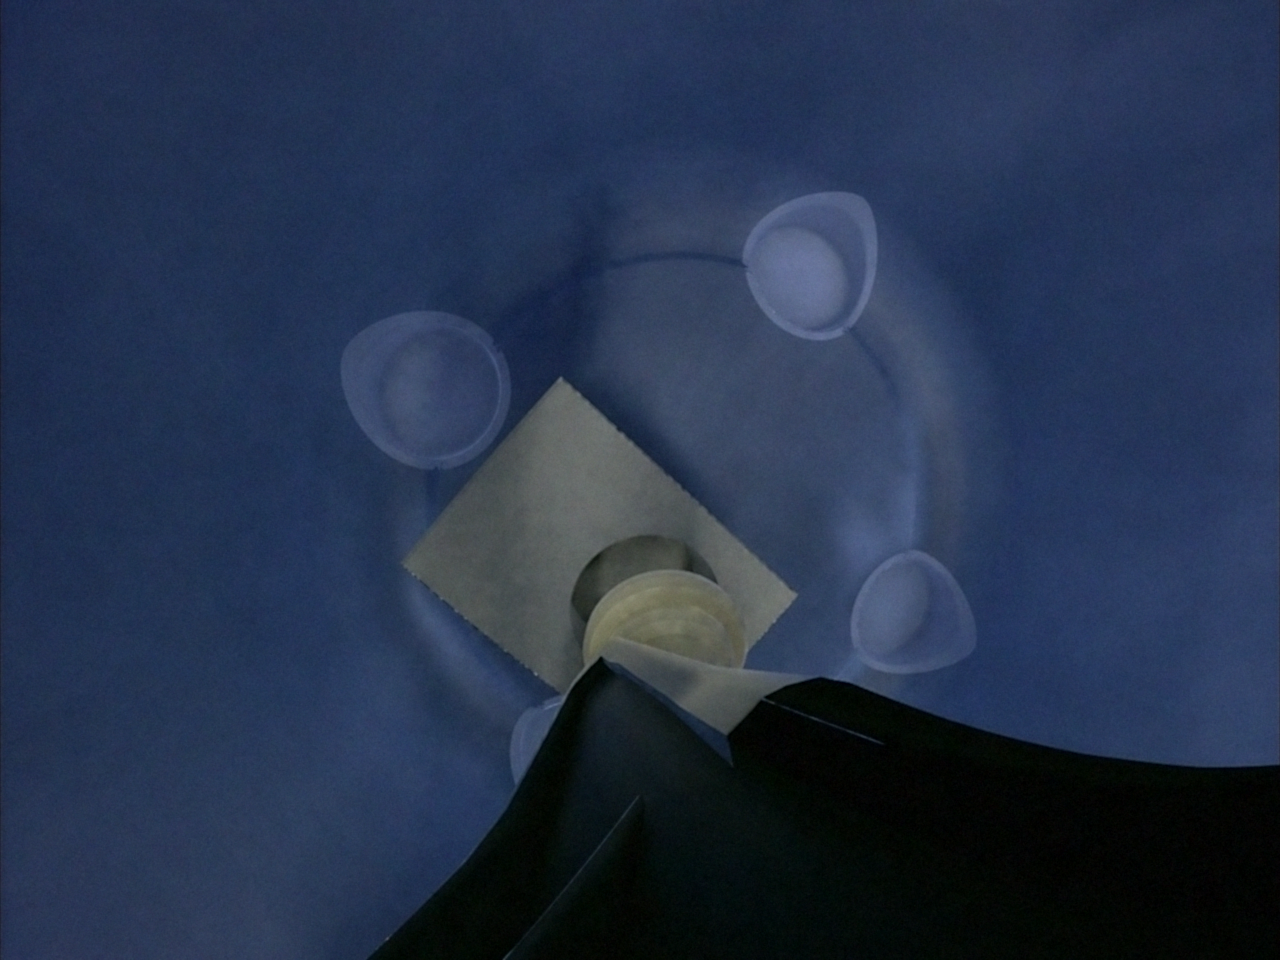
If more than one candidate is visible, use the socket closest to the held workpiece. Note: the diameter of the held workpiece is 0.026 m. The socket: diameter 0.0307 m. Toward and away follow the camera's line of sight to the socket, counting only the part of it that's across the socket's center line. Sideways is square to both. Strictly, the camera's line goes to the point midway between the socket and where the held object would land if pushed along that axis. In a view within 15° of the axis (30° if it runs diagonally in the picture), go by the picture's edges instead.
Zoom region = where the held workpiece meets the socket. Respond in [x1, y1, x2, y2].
[450, 380, 810, 740]
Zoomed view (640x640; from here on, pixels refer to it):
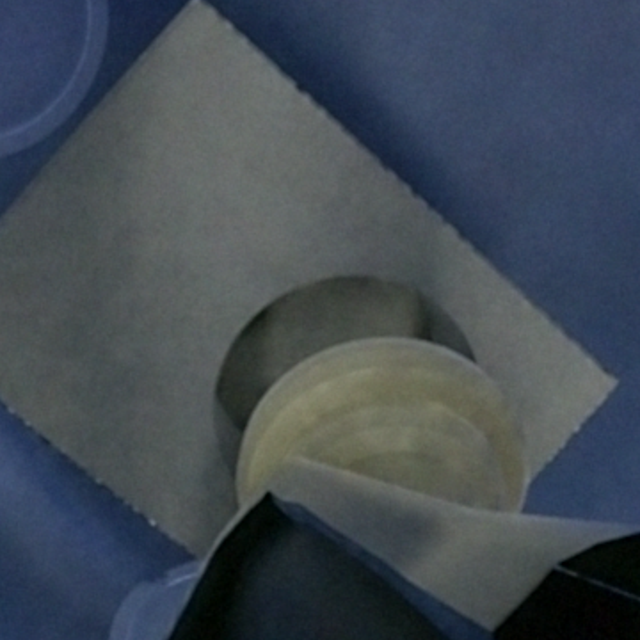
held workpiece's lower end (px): [381, 465]
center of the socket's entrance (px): [350, 408]
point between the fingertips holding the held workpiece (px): [441, 510]
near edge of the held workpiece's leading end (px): [319, 350]
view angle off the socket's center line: 20.5°
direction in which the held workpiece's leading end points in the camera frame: [-0.05, -0.22, 0.97]
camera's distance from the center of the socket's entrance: 11.2 cm
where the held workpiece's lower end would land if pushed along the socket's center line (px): [344, 395]

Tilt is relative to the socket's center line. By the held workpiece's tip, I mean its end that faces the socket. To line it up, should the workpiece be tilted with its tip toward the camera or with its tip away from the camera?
Tilt it 4.8° with its tip away from the camera.

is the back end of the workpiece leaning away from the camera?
yes

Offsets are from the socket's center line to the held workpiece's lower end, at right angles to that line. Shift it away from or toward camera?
Away

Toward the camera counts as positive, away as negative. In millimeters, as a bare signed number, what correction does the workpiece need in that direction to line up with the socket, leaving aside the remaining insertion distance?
-1.7

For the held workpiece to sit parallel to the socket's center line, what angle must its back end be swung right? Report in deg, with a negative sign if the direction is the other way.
8.4

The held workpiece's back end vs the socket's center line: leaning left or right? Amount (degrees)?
left, 8.4°
